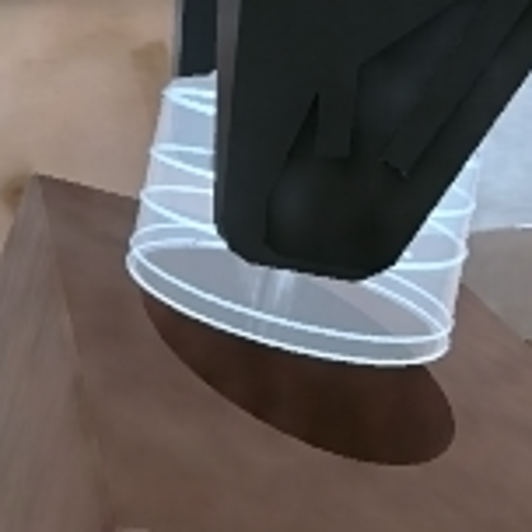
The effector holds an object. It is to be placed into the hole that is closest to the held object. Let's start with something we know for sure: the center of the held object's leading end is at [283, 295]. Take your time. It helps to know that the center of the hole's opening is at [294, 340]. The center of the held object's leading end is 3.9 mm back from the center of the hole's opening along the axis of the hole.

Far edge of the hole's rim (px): [315, 283]
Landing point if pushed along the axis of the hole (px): [266, 335]
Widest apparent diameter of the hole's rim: 351 px
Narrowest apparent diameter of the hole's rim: 146 px

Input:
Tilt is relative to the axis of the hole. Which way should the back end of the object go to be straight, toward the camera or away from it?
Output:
Toward the camera, by 7°.

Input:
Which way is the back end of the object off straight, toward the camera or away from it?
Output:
Away from the camera, by 7°.
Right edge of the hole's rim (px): [455, 425]

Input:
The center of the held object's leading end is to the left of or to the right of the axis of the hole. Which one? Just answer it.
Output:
Left

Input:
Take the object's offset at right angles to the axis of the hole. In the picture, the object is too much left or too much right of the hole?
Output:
Too much left
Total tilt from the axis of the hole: 13 degrees
